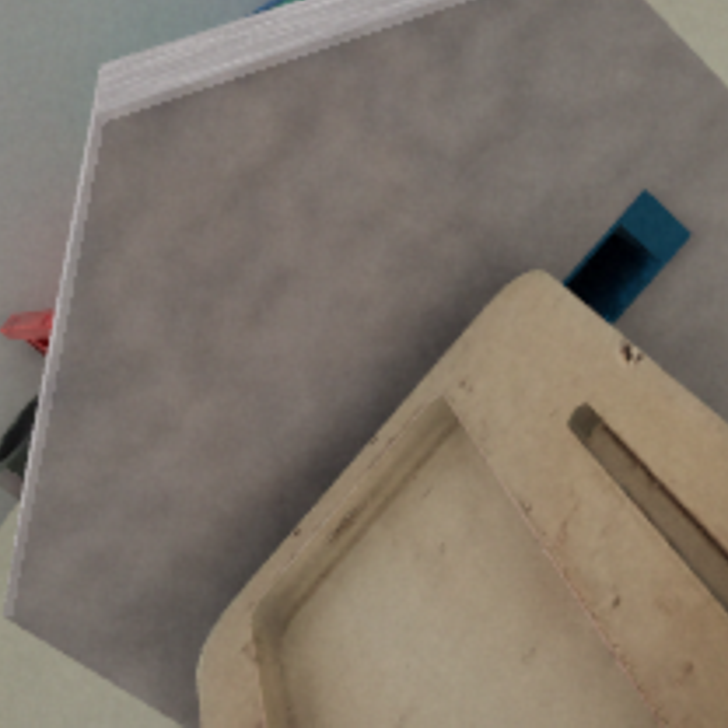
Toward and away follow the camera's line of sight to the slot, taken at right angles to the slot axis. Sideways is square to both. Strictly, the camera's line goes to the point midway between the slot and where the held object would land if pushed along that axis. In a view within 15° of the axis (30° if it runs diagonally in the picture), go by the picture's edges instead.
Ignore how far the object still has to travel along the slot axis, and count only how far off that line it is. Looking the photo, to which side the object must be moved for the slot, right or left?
Right
